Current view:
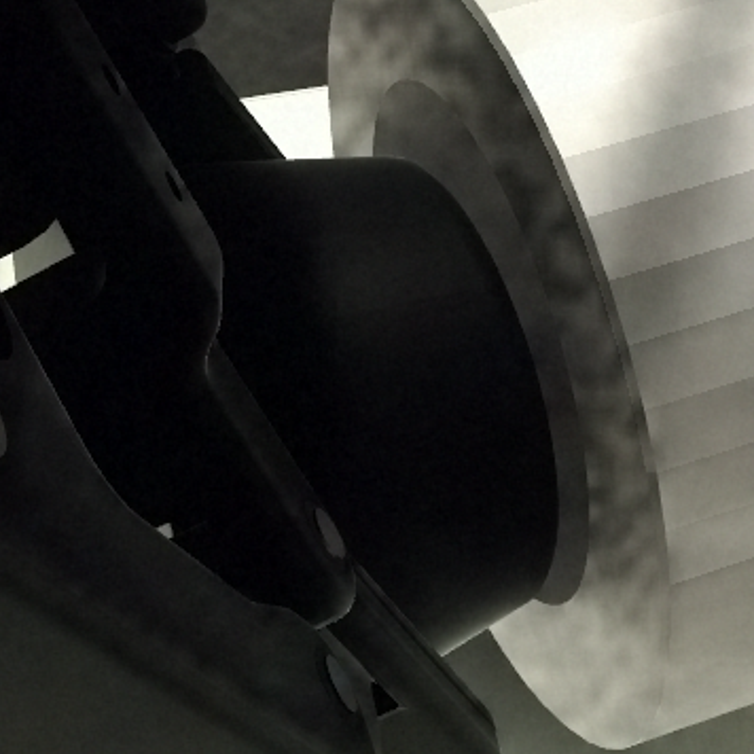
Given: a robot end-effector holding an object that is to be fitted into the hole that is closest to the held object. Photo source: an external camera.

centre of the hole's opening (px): x=471, y=342
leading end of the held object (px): x=456, y=377
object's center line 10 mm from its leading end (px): x=366, y=404
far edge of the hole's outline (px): x=407, y=363
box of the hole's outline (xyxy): [372, 79, 589, 604]
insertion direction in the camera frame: [0.94, -0.27, 0.21]
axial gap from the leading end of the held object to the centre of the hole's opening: 4.7 mm
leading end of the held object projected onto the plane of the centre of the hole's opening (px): x=499, y=364
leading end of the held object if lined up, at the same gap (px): x=429, y=354

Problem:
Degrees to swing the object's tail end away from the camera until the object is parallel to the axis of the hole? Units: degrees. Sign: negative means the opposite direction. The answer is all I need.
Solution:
3

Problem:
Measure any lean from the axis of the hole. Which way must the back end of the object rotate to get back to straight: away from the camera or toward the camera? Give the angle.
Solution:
Away from the camera, 3°

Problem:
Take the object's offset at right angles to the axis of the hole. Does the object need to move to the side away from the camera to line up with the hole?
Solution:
Yes

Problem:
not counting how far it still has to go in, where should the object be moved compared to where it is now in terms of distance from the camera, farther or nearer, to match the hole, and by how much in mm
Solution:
farther, 7.6 mm

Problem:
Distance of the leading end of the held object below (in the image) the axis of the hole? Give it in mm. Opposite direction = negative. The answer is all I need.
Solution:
3.0

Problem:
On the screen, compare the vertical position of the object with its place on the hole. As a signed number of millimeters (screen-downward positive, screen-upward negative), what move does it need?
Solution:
-3.0 mm
